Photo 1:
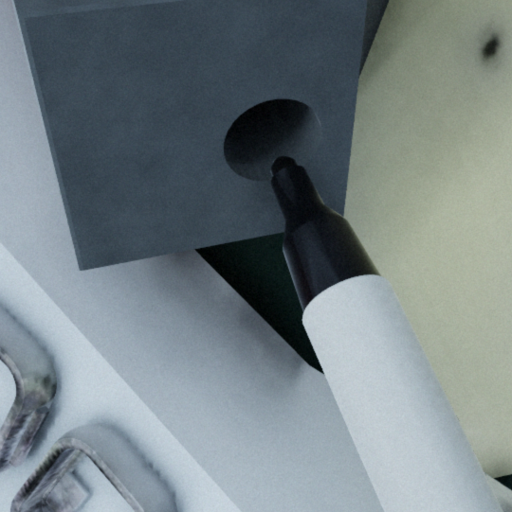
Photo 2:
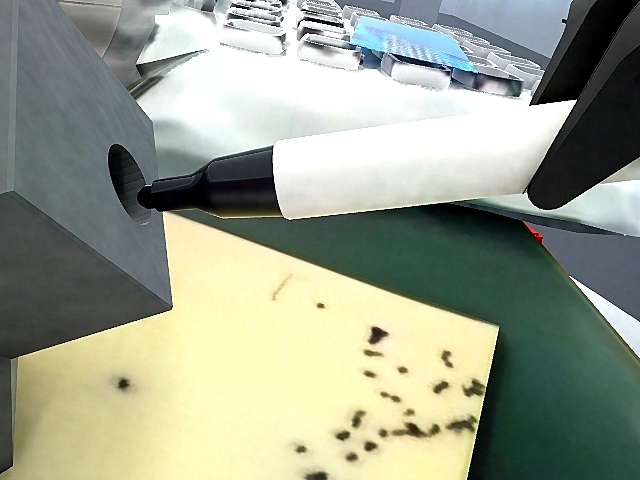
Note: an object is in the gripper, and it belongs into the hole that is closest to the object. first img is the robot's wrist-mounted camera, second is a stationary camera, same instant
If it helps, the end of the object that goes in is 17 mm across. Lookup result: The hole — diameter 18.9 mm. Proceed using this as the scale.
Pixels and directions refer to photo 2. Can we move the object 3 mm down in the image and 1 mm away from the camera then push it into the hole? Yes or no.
No. That move goes the wrong way. Swing the object's tail end 10° up in the image and 3° away from the camera, pivoting on its leading end. Shift the object 3 mm up in the image and 1 mm away from the camera. Then guide it straight in.
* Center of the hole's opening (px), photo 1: (273, 141)
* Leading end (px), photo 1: (279, 158)
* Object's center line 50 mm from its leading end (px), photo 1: (385, 386)
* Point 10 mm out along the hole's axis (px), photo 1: (289, 178)
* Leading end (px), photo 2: (138, 198)
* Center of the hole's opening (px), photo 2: (130, 184)
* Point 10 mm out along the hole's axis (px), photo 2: (172, 170)
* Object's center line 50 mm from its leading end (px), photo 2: (362, 170)
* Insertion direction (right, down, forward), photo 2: [-0.95, 0.30, 0.11]
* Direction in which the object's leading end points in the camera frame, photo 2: [-0.99, 0.11, 0.13]
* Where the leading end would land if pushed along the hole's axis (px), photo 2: (134, 199)
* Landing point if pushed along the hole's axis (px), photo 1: (278, 155)
